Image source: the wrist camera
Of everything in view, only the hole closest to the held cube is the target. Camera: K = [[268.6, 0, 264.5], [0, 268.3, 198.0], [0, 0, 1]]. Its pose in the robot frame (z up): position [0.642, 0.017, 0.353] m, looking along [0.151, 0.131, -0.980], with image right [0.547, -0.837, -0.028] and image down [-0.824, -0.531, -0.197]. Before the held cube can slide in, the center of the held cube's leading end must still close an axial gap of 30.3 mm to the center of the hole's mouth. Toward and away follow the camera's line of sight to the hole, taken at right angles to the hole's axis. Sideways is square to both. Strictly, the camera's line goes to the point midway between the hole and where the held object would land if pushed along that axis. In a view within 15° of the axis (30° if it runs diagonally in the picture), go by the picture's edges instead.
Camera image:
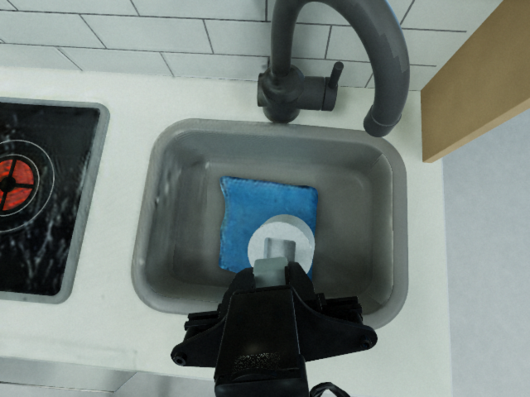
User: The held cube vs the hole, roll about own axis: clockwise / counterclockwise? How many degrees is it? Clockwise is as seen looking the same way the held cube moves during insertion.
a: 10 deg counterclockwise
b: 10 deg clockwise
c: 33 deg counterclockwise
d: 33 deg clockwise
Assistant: a
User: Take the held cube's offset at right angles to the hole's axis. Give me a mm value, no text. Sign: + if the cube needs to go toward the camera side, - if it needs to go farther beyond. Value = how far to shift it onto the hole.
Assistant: 3
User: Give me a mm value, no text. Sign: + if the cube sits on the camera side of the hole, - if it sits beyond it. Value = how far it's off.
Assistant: -3
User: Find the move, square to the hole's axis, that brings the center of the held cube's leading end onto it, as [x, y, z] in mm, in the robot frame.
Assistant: [2.8, 2.3, 1.2]
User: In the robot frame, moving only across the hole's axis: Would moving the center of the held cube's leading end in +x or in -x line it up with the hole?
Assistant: +x
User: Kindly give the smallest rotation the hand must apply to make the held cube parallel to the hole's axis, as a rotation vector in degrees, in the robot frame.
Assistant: [-10, -4, -4]
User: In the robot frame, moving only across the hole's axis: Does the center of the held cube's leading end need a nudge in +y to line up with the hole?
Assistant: Yes
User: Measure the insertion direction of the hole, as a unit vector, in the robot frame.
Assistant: [0.38, 0.00, -0.93]
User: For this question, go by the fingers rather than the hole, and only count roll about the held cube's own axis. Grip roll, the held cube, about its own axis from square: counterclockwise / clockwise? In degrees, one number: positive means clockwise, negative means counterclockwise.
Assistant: 1
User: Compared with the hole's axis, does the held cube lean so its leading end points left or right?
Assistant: Left
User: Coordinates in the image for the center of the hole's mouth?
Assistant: [279, 254]
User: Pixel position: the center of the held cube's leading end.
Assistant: [272, 272]
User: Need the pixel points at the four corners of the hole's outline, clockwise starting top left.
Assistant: [264, 237], [296, 241], [293, 271], [262, 266]
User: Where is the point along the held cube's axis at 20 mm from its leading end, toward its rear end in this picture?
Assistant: [272, 285]
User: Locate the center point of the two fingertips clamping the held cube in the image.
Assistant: [271, 276]
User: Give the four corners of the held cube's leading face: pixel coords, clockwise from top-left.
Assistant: [254, 258], [286, 255], [289, 285], [258, 288]
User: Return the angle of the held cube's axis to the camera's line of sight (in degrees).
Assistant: 26 deg
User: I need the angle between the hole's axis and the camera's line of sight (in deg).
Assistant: 22 deg
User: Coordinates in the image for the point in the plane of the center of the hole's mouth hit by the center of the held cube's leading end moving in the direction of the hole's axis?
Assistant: [279, 258]
